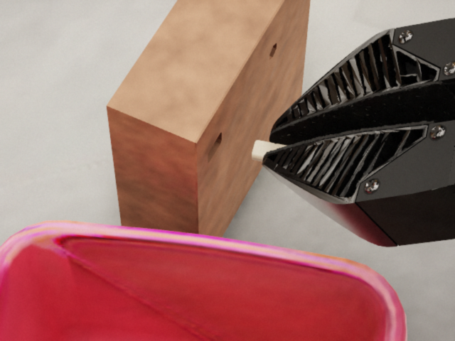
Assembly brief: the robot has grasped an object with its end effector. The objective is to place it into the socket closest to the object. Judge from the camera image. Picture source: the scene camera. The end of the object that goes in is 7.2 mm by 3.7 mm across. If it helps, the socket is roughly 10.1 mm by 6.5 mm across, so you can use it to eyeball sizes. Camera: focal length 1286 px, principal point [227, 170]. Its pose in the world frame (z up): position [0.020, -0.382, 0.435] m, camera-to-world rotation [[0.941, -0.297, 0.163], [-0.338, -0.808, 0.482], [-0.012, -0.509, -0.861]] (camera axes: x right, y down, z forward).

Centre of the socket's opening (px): [214, 147]
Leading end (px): [253, 149]
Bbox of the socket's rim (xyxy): [207, 132, 221, 162]
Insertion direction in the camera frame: [-0.90, -0.38, 0.24]
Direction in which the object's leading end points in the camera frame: [-0.97, -0.19, 0.15]
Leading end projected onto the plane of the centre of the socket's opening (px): [224, 137]

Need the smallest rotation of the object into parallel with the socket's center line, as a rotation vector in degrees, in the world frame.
[1, 1, -12]

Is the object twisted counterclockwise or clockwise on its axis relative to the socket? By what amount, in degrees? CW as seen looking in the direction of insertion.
1° counterclockwise

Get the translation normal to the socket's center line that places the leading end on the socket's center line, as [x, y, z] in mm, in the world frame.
[-5.3, -5.1, 4.4]

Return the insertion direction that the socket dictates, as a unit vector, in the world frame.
[-0.69, 0.72, 0.00]

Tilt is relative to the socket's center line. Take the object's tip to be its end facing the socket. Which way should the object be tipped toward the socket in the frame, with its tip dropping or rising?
rising

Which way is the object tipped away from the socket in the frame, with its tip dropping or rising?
dropping

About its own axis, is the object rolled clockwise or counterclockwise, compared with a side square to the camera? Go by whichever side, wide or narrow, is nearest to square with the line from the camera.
Clockwise

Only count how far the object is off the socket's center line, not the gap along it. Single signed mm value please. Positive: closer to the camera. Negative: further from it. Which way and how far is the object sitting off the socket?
-7

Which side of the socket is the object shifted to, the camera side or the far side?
The far side, 7 mm.

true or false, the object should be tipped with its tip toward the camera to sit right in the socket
false

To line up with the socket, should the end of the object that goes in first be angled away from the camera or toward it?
away

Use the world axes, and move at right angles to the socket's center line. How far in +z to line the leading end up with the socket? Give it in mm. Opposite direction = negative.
+4
